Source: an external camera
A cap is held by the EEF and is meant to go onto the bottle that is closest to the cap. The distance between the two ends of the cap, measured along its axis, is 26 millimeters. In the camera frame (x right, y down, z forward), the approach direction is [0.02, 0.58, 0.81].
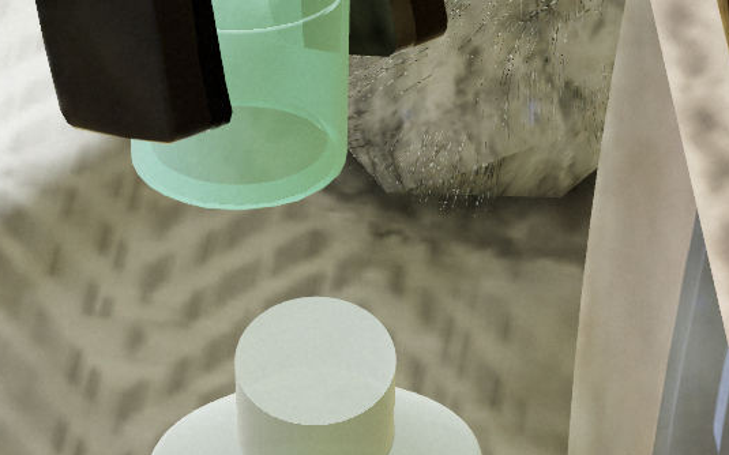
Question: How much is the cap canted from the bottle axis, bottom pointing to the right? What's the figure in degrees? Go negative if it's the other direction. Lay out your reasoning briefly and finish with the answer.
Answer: Bottom at (239,156)
10 mm back along its center line: (238,72)
If it were straight, that would be at (236,91)
The difference has a component of 2.9 px to the right
At about 9.78 px/mm, that's 2.9 / 9.78 = 0.3 mm
Its top leans asin(0.3 / 10) = 2° that way, so its bottom points to the left
=> -2
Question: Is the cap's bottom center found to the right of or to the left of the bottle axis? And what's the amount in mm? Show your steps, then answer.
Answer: Bottom at (239,156), bottle at (315,359)
Gap along the axis ≈ 23.2 mm
Pushed straight on, it lands at (245,293)
Its miss has a component of 67.3 px to the left
Scale that way ≈ 9.12 px/mm
Offset = 67.3 / 9.12 = 7.4 mm
=> Left, 7.4 mm
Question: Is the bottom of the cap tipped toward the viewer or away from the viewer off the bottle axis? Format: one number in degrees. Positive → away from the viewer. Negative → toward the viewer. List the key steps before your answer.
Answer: If it were straight, the cap would be seen about 41° from end-on
It's seen about 59° from end-on
Its top leans 59 - 41 = 18° away from the viewer, so its bottom points toward the viewer
=> -18
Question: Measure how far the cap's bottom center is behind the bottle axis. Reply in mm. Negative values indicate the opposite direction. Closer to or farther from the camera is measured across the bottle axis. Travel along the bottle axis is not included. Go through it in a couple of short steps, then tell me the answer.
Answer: Bottom at (239,156), bottle at (315,359)
Gap along the axis ≈ 23.2 mm
Pushed straight on, it lands at (245,293)
Its miss has a component of 68.4 px away from the viewer
Scale that way ≈ 7.23 px/mm
Offset = 68.4 / 7.23 = 9.5 mm
=> 9.5
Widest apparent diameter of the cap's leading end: 214 px
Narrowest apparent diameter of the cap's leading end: 110 px
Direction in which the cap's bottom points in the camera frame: [0.00, 0.81, 0.59]
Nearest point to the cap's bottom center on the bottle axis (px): (312,223)
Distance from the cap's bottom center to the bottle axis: 12.0 mm
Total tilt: 19°
